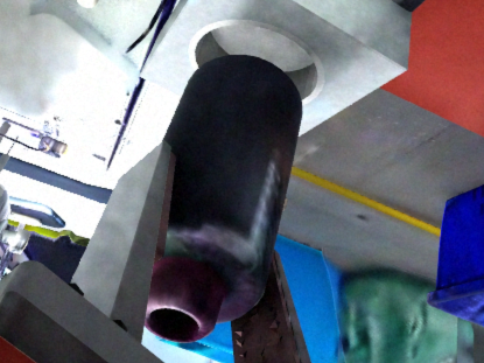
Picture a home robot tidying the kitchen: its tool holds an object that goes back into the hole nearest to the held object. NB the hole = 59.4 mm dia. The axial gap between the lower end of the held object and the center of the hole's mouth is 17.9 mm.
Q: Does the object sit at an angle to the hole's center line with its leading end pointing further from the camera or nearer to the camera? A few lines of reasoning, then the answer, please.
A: If it were straight, the object would be seen about 58° from end-on
It's seen about 36° from end-on
Its tail end leans 58 - 36 = 22° nearer to the camera, so its leading end points further from the camera
So: Further

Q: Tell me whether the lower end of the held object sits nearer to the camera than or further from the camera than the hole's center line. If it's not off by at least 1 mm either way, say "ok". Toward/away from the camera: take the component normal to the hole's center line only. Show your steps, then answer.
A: Leading end at [244, 102], hole at [255, 69]
Gap along the axis ≈ 17.9 mm
Pushed straight in, it lands at [253, 72]
Its miss has a component of 3.1 px further from the camera
Scale that way ≈ 1.24 px/mm
Offset = 3.1 / 1.24 = 2.5 mm
So: Further

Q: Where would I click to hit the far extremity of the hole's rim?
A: [245, 101]

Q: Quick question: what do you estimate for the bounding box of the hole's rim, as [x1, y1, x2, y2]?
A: [194, 25, 317, 105]

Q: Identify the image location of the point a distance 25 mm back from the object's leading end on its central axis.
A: [233, 136]

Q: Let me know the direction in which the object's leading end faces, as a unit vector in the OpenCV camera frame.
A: [0.16, -0.53, 0.83]

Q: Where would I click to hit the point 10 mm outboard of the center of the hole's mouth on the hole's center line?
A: [250, 86]

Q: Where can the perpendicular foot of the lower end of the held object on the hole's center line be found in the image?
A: [245, 99]

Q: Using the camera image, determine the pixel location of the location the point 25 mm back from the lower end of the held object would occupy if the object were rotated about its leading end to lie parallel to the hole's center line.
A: [229, 149]
